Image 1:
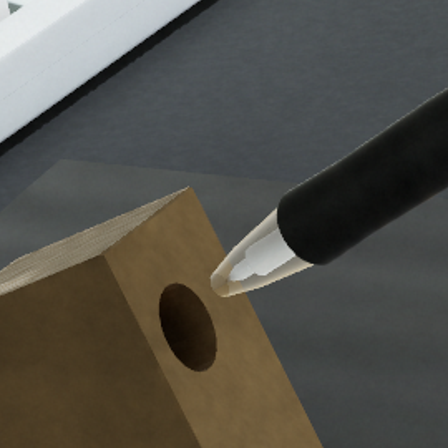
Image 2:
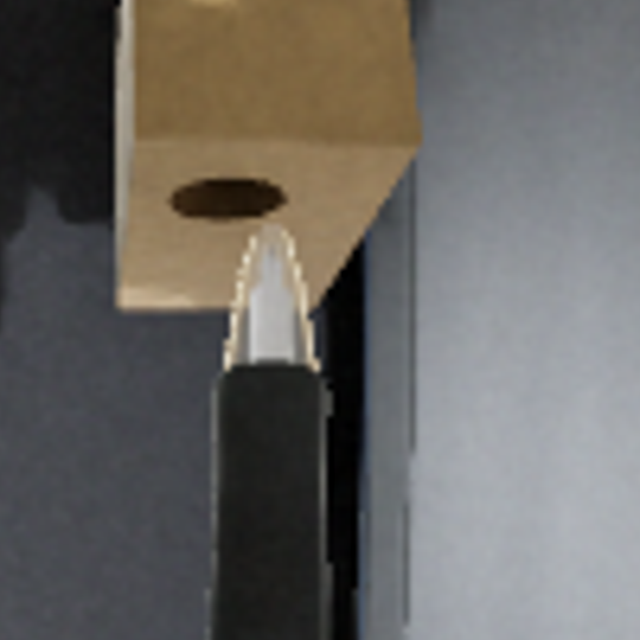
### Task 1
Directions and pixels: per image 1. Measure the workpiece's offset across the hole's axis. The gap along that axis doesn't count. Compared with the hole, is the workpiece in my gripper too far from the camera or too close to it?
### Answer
It's too far from the camera.
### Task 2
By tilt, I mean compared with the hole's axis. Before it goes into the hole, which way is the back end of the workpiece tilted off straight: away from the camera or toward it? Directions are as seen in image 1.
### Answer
The back end is tilted 5° toward the camera.
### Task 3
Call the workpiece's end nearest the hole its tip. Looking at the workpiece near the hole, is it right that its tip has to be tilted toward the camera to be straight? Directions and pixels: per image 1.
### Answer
Yes
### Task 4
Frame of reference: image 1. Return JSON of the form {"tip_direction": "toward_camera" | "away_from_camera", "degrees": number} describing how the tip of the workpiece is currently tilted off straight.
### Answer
{"tip_direction": "away_from_camera", "degrees": 5}
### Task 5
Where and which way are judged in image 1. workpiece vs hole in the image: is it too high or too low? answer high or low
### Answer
high
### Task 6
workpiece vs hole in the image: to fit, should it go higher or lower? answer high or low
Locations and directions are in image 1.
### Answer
low
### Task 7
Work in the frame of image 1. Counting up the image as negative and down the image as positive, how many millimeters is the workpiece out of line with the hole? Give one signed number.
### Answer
-3.7 mm
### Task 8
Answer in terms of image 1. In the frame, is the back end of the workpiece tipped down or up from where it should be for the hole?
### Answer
up
